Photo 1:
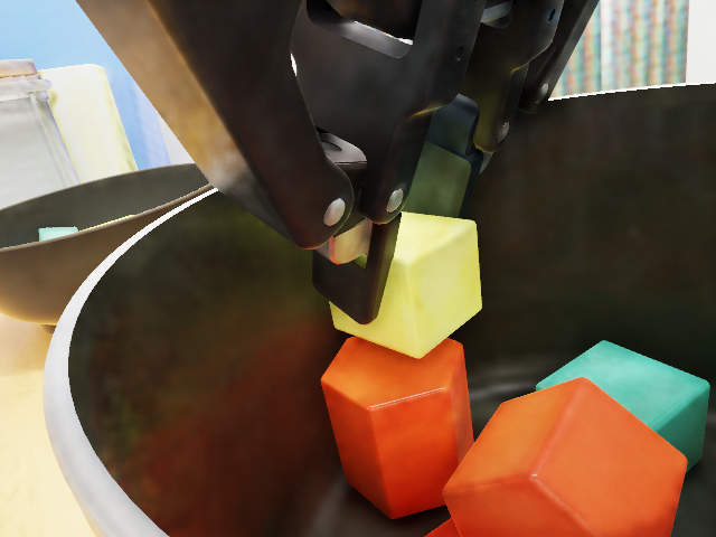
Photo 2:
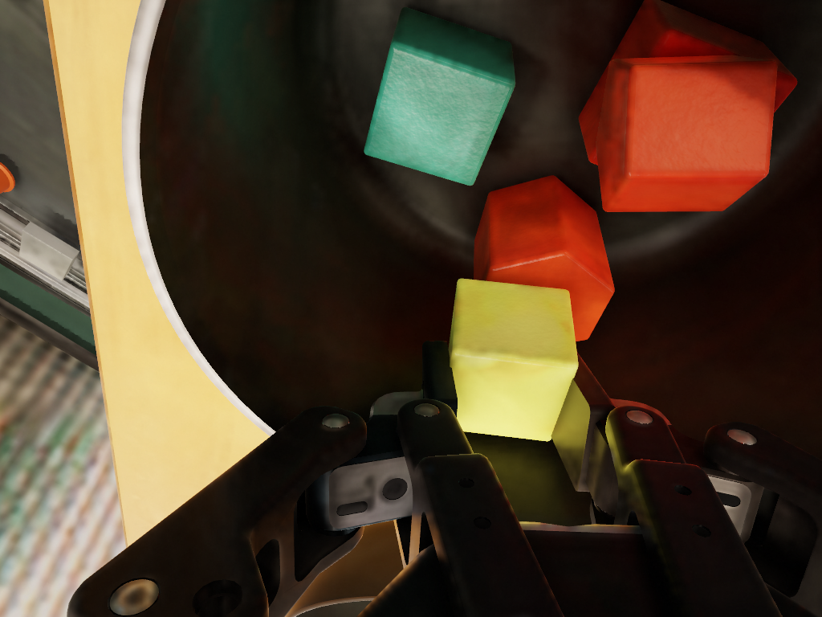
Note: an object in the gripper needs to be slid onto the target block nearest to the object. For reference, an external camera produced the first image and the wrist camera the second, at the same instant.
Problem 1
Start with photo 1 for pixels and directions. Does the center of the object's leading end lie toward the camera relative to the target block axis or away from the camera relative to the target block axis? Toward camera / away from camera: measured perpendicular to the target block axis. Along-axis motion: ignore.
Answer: away

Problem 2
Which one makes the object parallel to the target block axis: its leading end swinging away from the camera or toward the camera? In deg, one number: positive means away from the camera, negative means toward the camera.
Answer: 0.6

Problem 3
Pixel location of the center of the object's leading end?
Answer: [407, 320]

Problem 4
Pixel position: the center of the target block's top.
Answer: [392, 360]

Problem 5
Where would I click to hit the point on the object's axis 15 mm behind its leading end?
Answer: [401, 274]

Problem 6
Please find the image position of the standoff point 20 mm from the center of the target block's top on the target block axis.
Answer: [381, 298]

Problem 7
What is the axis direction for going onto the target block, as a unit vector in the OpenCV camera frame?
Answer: [0.18, 0.90, 0.40]

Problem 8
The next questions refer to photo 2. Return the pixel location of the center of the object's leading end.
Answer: [504, 323]

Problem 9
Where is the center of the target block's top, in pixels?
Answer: [541, 306]

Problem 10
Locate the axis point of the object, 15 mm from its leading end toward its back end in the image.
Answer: [504, 362]

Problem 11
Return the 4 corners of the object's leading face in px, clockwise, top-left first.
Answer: [457, 275], [569, 287], [545, 366], [447, 355]

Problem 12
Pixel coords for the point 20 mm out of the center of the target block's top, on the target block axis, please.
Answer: [547, 357]

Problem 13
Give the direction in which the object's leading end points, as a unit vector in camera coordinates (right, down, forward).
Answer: [0.11, -0.69, 0.72]

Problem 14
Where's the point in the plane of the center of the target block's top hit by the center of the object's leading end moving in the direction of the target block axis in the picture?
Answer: [503, 307]

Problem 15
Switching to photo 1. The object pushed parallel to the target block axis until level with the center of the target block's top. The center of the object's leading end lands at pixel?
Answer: [410, 339]
